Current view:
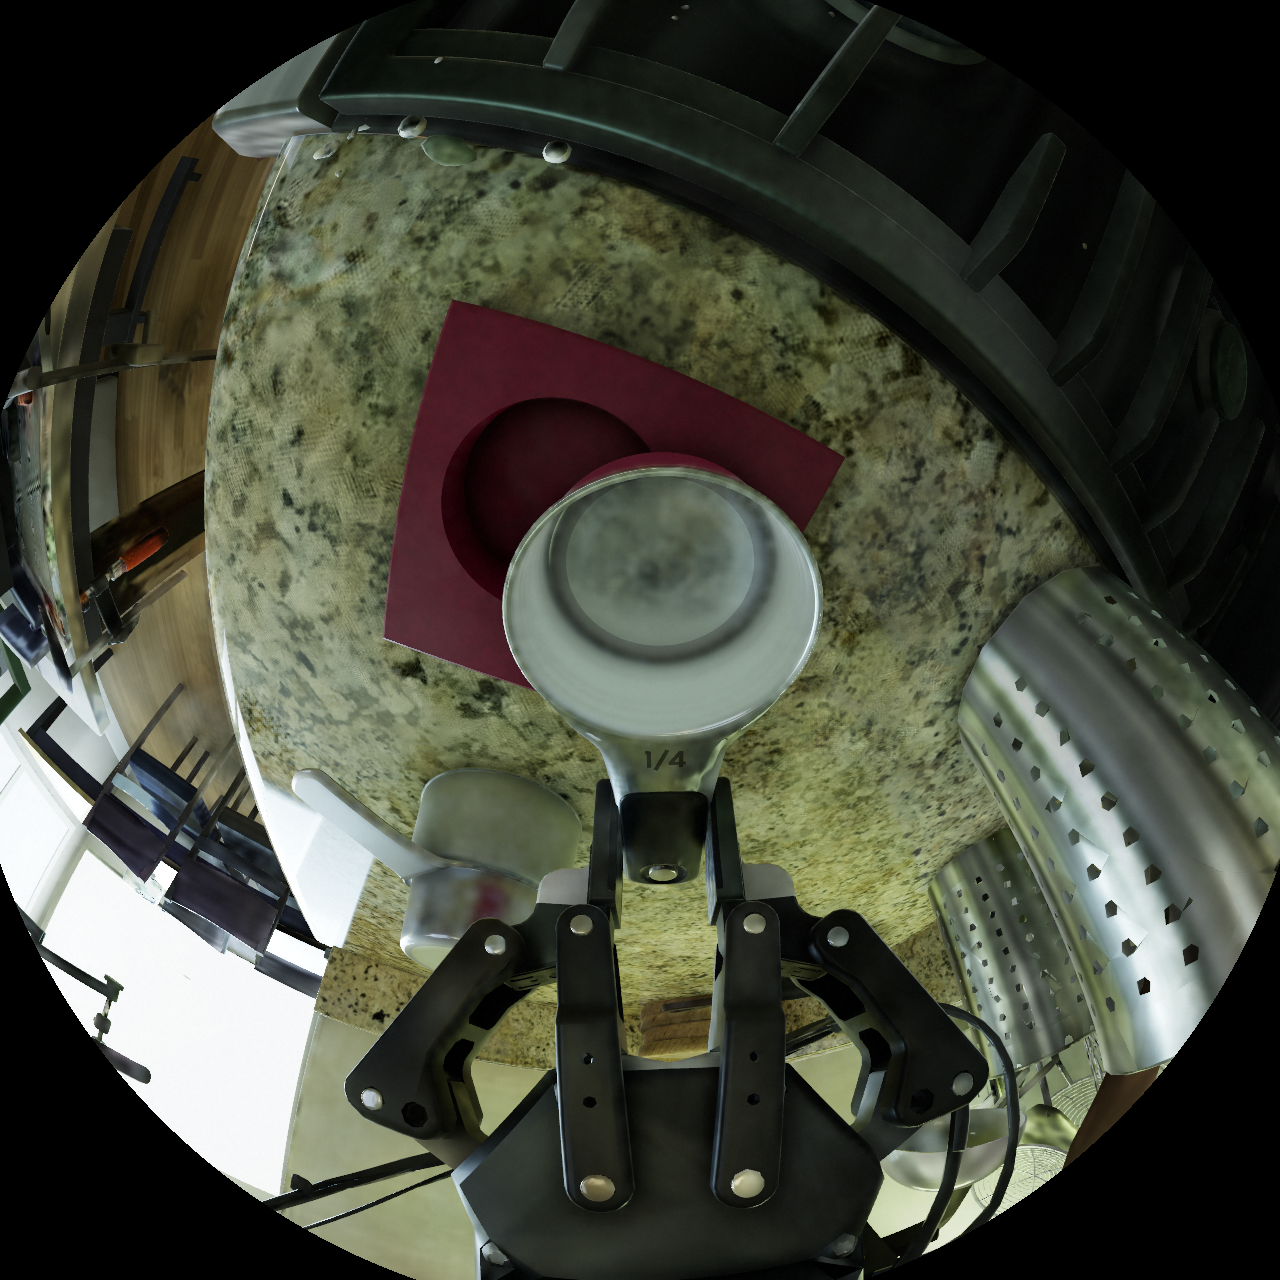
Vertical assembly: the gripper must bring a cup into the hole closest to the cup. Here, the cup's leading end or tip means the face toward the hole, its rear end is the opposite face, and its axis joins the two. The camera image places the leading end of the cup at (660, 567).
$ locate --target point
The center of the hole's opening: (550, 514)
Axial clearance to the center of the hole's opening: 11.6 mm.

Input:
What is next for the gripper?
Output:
Move the cup 27.6 mm left and 3.8 mm toward the camera. Then push it straight in.
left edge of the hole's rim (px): (441, 500)
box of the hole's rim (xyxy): [441, 397, 668, 614]
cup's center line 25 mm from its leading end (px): (664, 628)
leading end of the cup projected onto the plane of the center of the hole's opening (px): (658, 547)
